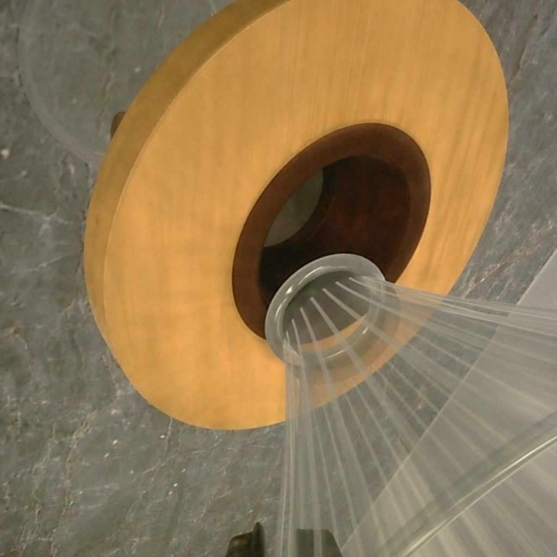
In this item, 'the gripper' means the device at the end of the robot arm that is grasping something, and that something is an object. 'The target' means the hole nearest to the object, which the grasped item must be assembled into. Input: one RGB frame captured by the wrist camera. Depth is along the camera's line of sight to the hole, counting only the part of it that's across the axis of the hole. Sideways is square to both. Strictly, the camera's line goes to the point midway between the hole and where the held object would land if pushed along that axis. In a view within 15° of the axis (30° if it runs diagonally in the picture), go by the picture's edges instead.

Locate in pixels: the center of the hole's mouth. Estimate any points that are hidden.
(340, 244)
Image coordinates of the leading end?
(325, 310)
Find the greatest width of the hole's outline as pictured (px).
189
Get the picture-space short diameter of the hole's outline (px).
119
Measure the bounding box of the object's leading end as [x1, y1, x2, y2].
[263, 251, 383, 362]
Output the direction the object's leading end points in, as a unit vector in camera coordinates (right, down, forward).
[-0.39, -0.51, 0.77]
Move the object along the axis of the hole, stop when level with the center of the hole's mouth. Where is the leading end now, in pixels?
(313, 299)
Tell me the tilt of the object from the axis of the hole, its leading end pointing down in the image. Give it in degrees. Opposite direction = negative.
-6
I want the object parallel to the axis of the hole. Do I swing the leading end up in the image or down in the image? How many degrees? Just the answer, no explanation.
6 degrees down
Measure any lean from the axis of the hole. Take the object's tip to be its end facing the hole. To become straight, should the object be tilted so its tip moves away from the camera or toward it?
It should be tilted so its tip moves toward the camera.
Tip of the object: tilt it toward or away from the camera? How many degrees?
Toward, 9°
